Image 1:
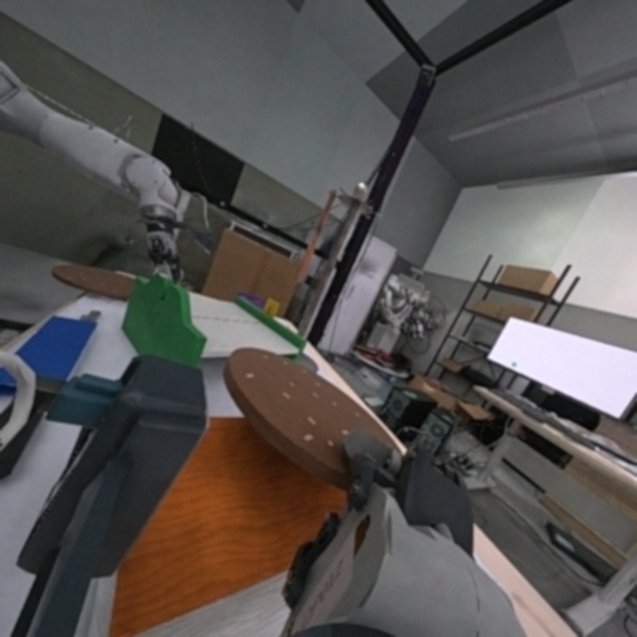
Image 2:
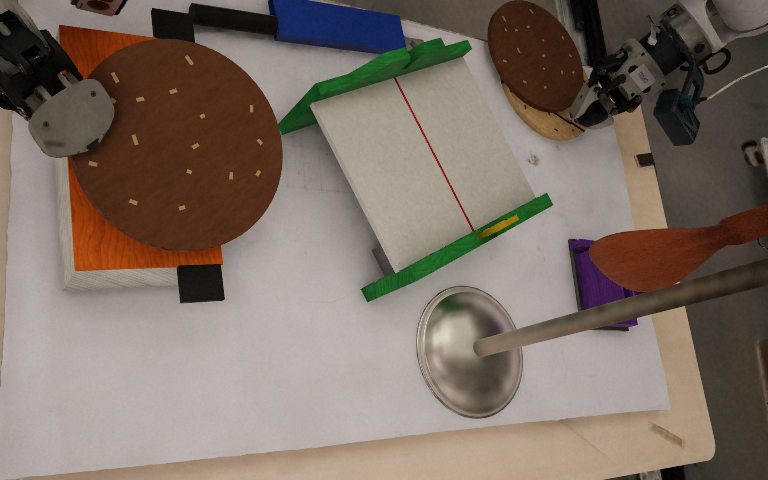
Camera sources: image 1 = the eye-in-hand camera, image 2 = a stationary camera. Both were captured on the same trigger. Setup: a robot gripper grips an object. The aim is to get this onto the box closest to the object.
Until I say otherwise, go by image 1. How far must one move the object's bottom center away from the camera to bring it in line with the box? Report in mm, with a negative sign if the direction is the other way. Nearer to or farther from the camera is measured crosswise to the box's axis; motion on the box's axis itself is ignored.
-25.9

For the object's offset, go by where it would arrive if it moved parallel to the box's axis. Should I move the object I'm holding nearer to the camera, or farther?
I should move it nearer.

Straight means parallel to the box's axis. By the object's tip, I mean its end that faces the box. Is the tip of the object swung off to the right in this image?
No.

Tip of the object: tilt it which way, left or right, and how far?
7° to the right

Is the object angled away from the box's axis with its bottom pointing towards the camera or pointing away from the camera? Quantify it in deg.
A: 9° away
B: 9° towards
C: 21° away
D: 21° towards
B

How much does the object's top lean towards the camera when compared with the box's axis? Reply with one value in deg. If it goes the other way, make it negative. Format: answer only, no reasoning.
-9
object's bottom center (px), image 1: [314, 409]
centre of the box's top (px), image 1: [293, 466]
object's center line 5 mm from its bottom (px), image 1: [317, 404]
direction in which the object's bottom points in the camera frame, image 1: [-0.53, 0.85, 0.02]
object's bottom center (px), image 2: [181, 146]
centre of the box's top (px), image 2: [142, 145]
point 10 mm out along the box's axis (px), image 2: [145, 141]
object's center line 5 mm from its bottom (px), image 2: [183, 145]
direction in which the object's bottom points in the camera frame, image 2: [-0.56, 0.09, 0.83]
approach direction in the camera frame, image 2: [-0.51, 0.28, 0.81]
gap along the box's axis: 37.2 mm
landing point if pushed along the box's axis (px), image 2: [169, 163]
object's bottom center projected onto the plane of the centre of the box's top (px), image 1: [297, 444]

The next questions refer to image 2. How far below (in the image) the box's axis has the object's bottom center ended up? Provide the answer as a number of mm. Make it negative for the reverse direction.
10.5
